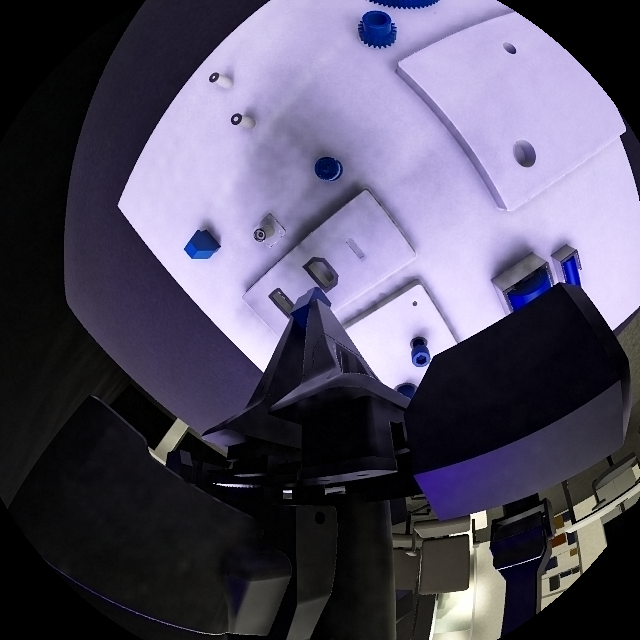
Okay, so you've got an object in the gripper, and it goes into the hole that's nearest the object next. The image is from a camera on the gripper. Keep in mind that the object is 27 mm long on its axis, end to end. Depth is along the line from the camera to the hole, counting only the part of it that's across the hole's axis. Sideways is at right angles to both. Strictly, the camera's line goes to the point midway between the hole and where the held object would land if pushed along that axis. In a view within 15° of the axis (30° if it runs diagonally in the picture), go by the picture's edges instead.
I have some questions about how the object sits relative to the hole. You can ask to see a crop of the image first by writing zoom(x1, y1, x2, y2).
zoom(280, 220, 380, 320)
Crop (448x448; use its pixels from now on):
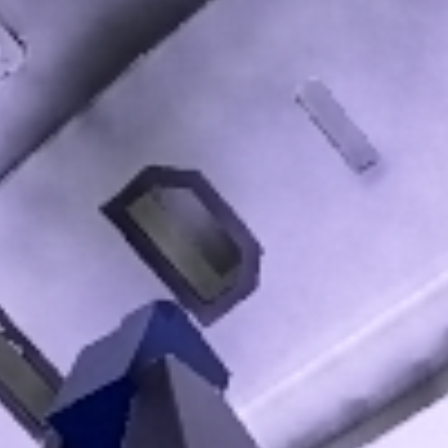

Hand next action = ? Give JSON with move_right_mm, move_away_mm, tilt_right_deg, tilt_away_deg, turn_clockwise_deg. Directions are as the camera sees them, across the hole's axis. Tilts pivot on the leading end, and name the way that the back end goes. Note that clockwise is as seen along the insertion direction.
{"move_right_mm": -6.7, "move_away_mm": -8.6, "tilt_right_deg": -3, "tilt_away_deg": -3, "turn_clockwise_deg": 0}
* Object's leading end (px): (181, 351)
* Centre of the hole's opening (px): (189, 239)
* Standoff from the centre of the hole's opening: 15 mm
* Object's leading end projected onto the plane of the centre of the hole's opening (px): (202, 309)
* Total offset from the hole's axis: 11 mm
